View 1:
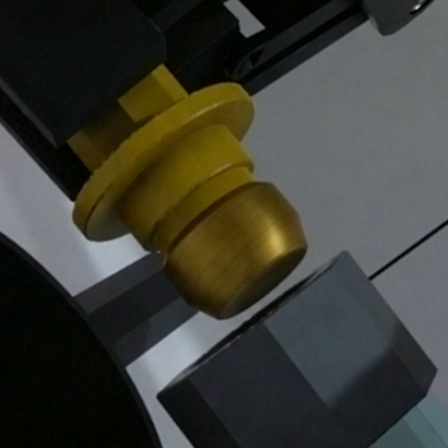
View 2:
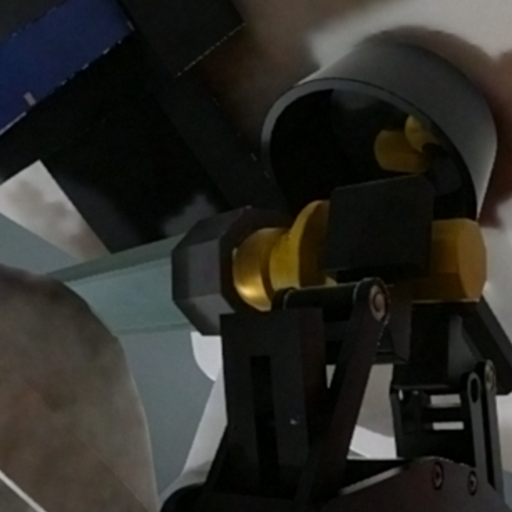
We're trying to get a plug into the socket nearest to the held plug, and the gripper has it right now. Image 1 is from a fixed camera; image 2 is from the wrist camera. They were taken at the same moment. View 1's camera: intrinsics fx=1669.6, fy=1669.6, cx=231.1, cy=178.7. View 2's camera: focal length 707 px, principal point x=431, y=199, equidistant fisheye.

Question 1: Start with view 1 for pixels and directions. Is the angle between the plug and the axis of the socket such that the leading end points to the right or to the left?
right
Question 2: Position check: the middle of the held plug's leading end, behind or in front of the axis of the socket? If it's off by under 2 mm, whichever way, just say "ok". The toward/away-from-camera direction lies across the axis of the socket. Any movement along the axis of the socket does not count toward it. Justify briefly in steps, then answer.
View 1: leading end at x=263, y=283, socket at x=251, y=322
View 2: leading end at x=253, y=271, socket at x=268, y=269
Let g be the gap along the axis, d the offset away from view 1's camera, and s the offset to the right in view 1
s ≈ 4.3 mm
In view 1 it looks 2.8 mm out along the axis: 1.0 g + 0.04 d = 2.8
In view 2 it looks -0.4 mm across the axis (down is positive): 0.62 d + 0.78 s = -0.4
Solving: g = 3.0 mm, d = -6.1 mm
Answer: in front
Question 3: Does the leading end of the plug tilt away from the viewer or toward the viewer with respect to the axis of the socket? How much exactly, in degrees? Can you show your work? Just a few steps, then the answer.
If it were straight, the plug would be seen about 88° from end-on
It's seen about 101° from end-on
Its back end leans 101 - 88 = 13° away from the viewer, so its leading end points toward the viewer
Answer: toward, 13°
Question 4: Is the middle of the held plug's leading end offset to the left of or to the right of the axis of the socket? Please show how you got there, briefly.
Leading end at x=263, y=283, socket at x=251, y=322
Gap along the axis ≈ 3.1 mm
Pushed straight in, it lands at x=278, y=303
Its miss has a component of 33.3 px to the right
Scale that way ≈ 7.82 px/mm
Offset = 33.3 / 7.82 = 4.3 mm
Answer: right
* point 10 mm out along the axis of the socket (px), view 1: x=204, y=260
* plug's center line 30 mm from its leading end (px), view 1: x=120, y=110
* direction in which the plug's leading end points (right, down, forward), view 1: [0.62, 0.74, -0.26]
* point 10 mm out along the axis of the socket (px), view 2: x=297, y=264
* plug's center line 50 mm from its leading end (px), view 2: x=463, y=260
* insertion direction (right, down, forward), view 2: [-0.80, 0.19, 0.57]
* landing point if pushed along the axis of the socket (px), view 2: x=244, y=272
